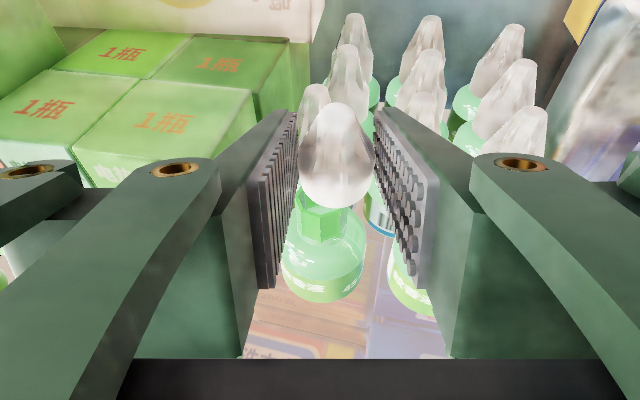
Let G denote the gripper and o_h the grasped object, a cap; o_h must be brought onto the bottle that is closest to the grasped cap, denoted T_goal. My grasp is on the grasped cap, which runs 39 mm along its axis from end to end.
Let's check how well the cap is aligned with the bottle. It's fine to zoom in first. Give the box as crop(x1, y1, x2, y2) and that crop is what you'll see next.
crop(200, 0, 460, 260)
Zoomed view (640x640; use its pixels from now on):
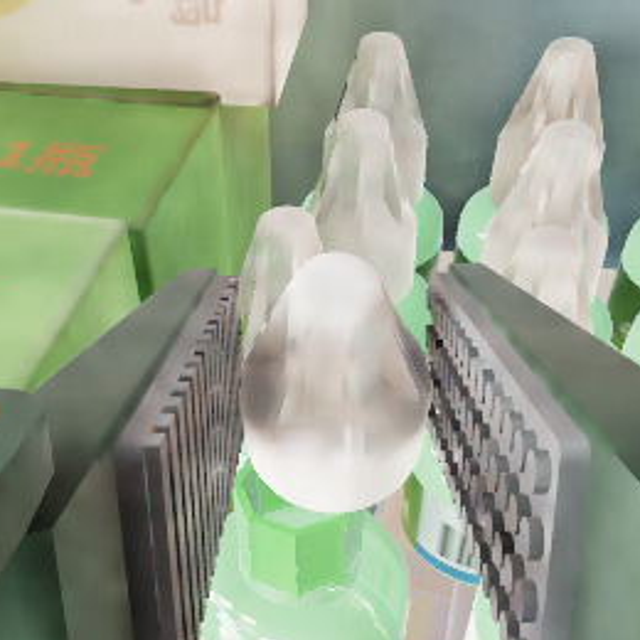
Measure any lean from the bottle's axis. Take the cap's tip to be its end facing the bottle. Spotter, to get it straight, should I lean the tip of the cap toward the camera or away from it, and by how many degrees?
Toward the camera, 23°
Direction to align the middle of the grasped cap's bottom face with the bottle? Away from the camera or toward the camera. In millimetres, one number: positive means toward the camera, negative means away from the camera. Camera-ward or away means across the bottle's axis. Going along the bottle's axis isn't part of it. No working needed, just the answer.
1
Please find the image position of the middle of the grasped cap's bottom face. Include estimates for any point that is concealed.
(334, 428)
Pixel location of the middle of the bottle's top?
(298, 484)
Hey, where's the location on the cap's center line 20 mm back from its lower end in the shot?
(335, 367)
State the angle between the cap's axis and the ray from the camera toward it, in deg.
23 degrees
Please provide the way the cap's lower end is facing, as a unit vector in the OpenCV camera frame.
[0.04, 0.33, 0.94]
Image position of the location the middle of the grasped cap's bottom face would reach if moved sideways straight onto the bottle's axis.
(298, 431)
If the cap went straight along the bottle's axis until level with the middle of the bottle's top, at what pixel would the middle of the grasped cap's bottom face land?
(332, 481)
